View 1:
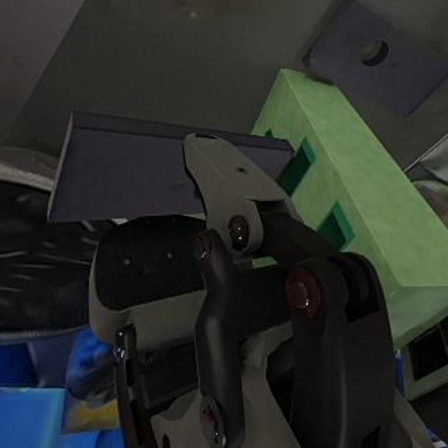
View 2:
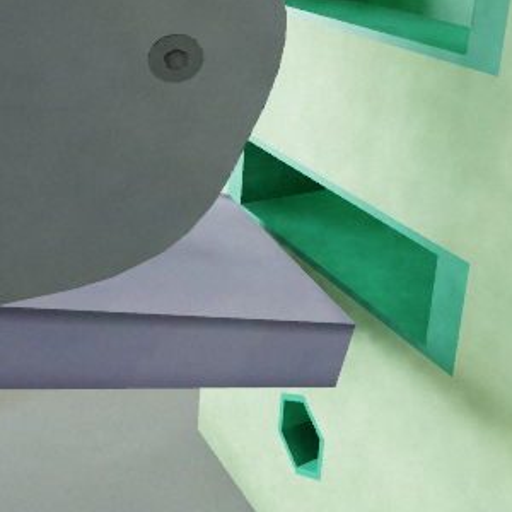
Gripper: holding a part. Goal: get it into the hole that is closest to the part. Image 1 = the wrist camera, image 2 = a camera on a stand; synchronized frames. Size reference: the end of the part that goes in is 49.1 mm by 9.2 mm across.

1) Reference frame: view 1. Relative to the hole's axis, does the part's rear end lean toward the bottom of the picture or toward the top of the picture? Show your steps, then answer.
Leading end at (269, 176)
50 mm back along its center line: (188, 176)
If it were straight, that would be at (181, 166)
The difference has a component of 9.2 px toward the bottom of the picture
At about 2.11 px/mm, that's 9.2 / 2.11 = 4.4 mm
Its rear end leans asin(4.4 / 50) = 5° that way, so its leading end points toward the top of the picture
Answer: Down

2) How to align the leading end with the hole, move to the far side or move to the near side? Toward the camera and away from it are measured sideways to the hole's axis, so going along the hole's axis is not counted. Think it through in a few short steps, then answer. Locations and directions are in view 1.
View 1: leading end at (269, 176), hole at (285, 189)
View 2: leading end at (272, 273), hole at (320, 224)
Let g be the gap along the axis, d the offset away from view 1's camera, and s the offset downward in view 1
s ≈ -5.8 mm
In view 1 it looks 9.1 mm out along the axis: 0.88 g + 0.48 d + 0.01 s = 9.1
In view 2 it looks 6.1 mm across the axis (down is positive): 0.95 d - 0.31 s = 6.1
Solving: g = 7.9 mm, d = 4.5 mm
Answer: Near side

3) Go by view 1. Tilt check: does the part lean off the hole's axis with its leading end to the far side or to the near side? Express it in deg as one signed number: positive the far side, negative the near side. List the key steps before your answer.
If it were straight, the part would be seen about 64° from end-on
It's seen about 50° from end-on
Its rear end leans 64 - 50 = 14° to the near side, so its leading end points to the far side
Answer: +14
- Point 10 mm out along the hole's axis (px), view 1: (268, 187)
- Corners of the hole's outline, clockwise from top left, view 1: (301, 145), (310, 164), (269, 229), (264, 208)
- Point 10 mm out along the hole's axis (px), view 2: (266, 235)
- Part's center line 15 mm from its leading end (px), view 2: (184, 266)
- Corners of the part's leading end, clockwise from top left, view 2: (228, 194), (356, 323), (335, 387), (215, 239)
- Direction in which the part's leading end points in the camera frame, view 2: [0.83, 0.20, 0.53]
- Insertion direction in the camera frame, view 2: [0.81, -0.07, 0.59]
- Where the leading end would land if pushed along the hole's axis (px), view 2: (313, 263)
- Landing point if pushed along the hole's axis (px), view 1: (281, 177)
